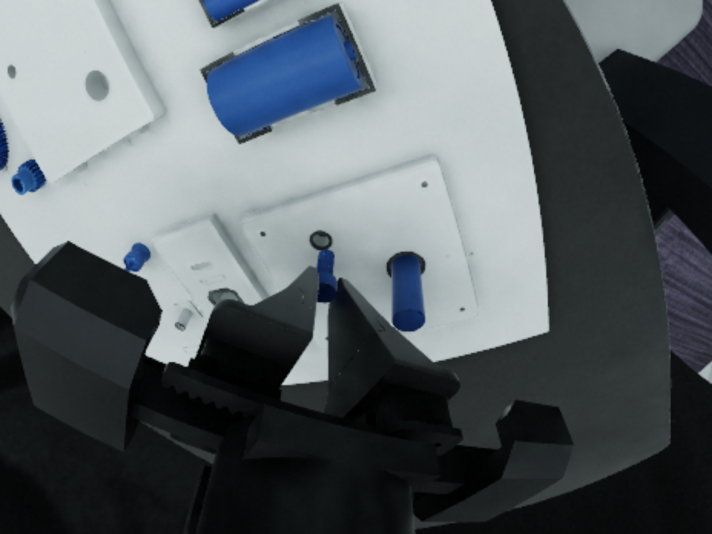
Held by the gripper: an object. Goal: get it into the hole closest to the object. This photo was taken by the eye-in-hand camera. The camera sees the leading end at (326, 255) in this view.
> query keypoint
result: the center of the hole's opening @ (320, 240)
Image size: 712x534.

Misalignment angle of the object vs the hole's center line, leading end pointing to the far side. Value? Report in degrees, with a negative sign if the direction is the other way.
1.5
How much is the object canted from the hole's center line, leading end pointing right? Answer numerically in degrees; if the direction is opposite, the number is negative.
-3.7
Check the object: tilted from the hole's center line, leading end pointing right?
no
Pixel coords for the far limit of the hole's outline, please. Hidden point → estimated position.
(319, 247)
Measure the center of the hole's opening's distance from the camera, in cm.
20.7 cm
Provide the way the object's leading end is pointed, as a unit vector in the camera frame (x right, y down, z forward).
[0.08, -0.49, 0.87]
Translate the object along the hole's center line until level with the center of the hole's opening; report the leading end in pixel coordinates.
(329, 242)
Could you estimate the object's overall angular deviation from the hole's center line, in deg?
4.0
